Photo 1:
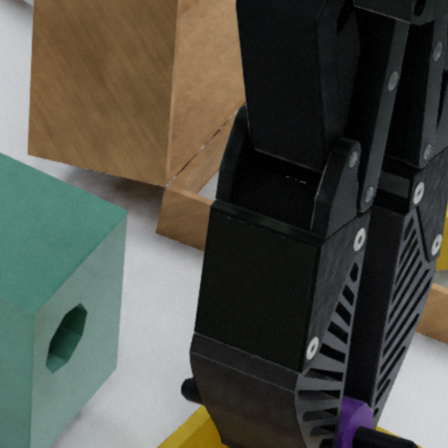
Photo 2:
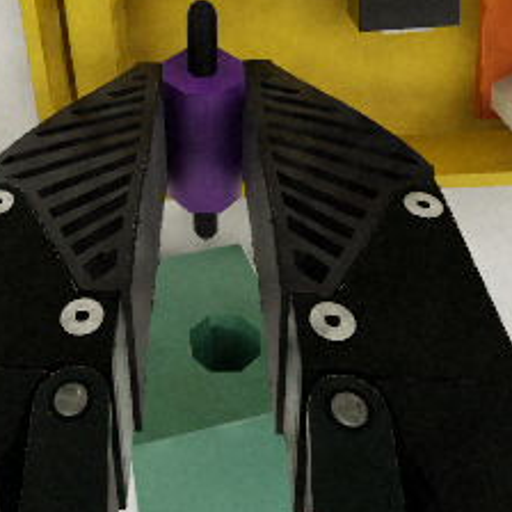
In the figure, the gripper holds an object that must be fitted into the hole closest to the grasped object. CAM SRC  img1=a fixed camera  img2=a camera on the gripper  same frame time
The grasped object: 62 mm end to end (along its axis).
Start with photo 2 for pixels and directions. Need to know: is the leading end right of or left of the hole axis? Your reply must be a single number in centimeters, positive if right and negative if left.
-0.24
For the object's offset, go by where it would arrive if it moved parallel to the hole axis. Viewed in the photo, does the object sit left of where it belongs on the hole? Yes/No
Yes
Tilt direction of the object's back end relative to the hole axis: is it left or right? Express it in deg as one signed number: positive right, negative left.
3
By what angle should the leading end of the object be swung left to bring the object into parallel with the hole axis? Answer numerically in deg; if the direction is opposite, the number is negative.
-3
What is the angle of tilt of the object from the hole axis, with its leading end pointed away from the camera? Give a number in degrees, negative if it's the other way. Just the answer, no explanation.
12
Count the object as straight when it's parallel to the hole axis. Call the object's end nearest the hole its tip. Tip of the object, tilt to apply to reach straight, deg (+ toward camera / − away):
12°
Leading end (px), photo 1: [184, 387]
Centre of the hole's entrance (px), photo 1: [66, 338]
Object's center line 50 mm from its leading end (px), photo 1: [369, 441]
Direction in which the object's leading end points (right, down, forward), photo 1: [-0.86, -0.22, 0.47]
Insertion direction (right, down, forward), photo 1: [-0.86, -0.39, 0.32]
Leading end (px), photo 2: [205, 232]
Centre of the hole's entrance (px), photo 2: [224, 341]
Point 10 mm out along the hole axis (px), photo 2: [222, 308]
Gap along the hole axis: 3.21 cm
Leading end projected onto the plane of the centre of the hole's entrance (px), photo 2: [215, 343]
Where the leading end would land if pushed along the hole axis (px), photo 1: [71, 333]
